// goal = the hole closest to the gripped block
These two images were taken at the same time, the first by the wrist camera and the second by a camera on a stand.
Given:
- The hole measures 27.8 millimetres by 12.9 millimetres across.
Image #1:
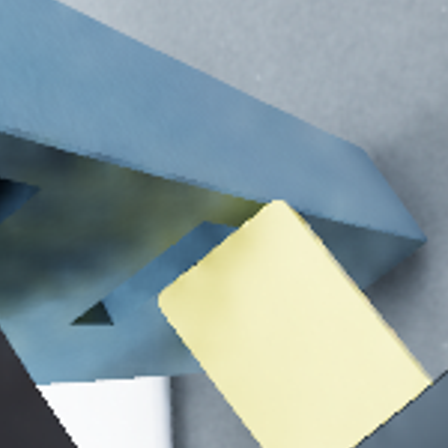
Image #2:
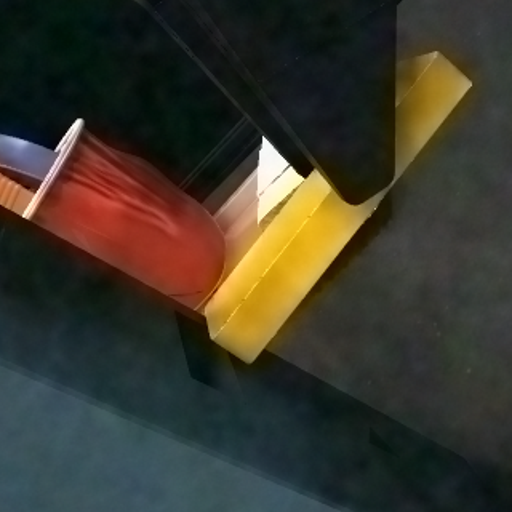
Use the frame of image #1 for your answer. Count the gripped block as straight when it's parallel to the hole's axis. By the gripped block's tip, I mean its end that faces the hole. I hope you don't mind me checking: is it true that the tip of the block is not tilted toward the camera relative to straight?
No
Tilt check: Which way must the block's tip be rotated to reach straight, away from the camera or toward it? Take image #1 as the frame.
The tip must be rotated 2° away from the camera.
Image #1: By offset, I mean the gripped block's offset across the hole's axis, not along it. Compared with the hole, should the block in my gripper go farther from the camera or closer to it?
It should go closer to the camera.
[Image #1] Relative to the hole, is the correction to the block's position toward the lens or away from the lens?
Toward the lens
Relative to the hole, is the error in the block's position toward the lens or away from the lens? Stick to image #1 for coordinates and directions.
Away from the lens
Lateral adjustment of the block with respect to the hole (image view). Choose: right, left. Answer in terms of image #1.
Left
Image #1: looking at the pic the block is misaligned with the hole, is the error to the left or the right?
to the right
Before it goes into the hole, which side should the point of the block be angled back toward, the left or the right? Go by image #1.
It should be angled back toward the right.
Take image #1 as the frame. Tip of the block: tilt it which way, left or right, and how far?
5° to the right
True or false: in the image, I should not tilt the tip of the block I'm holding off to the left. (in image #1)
True
